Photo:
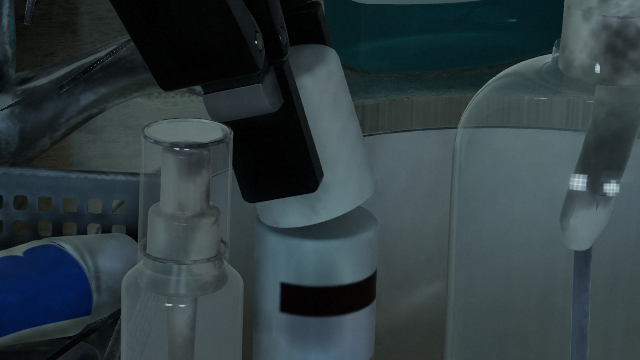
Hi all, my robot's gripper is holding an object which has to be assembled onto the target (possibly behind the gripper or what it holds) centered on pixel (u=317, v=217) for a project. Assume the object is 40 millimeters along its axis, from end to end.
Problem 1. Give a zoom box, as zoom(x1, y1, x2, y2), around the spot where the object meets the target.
zoom(180, 120, 390, 330)
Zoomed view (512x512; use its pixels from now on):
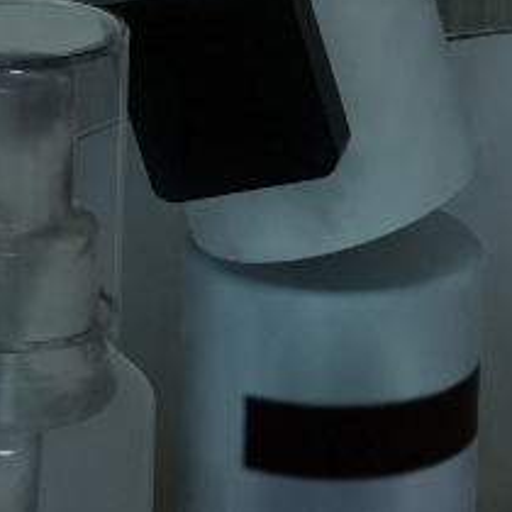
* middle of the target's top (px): (335, 236)
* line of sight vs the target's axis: 70 deg
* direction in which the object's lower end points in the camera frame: [0.28, 0.89, 0.36]
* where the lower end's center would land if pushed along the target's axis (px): (336, 236)
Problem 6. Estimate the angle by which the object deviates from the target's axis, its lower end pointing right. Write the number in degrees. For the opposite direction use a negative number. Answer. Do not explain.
18
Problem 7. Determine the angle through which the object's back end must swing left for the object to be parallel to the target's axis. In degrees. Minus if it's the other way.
-18
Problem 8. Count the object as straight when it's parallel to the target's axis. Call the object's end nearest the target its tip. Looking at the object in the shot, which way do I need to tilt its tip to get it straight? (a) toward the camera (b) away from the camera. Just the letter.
a
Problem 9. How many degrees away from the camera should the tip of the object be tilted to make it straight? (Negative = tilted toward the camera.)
-3°
